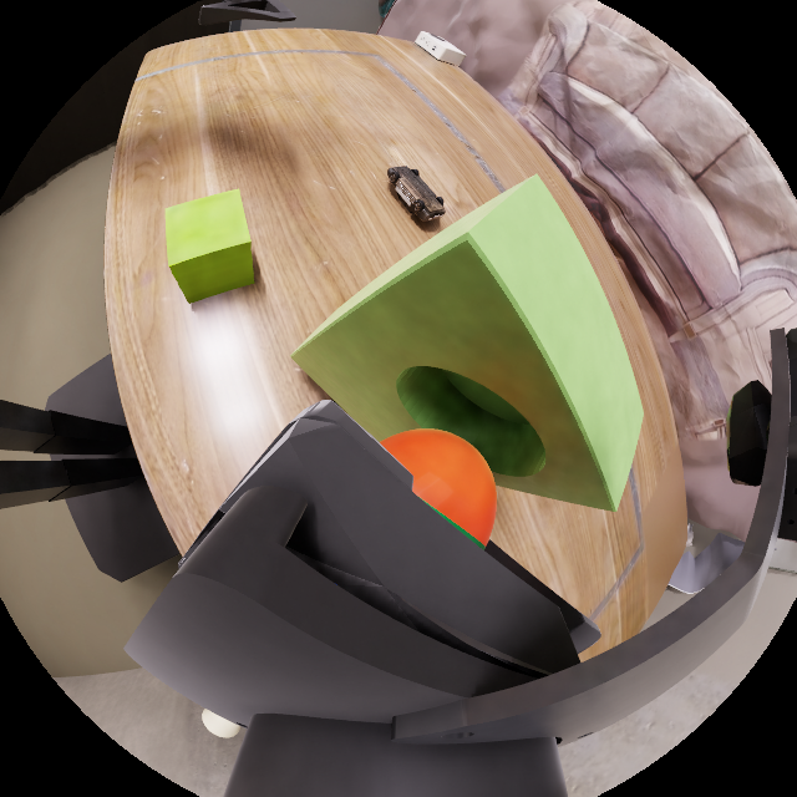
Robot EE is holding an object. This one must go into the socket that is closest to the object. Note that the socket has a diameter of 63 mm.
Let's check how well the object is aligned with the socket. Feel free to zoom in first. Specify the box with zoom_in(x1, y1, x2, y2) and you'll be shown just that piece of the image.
zoom_in(350, 320, 650, 620)
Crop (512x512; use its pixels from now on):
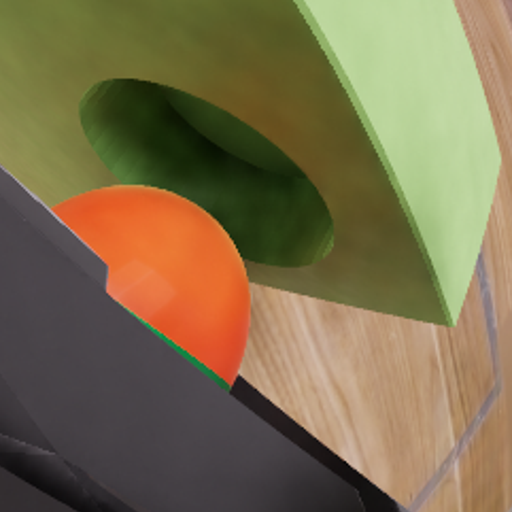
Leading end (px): (196, 211)
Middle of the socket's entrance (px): (198, 185)
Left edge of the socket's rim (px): (78, 109)
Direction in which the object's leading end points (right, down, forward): [0.61, -0.74, 0.27]
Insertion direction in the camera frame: [0.58, -0.73, 0.35]
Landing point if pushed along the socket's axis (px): (198, 208)

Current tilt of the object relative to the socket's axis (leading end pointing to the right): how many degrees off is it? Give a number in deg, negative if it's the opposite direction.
2

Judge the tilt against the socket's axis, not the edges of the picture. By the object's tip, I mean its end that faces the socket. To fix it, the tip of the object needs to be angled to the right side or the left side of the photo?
It needs to be angled to the left side.

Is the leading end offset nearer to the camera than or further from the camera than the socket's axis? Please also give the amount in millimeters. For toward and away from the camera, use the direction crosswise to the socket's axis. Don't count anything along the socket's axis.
11.4 mm further

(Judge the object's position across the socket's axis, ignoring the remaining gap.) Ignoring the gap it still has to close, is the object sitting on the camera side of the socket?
No

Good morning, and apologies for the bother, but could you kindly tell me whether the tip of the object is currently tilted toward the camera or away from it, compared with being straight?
Toward
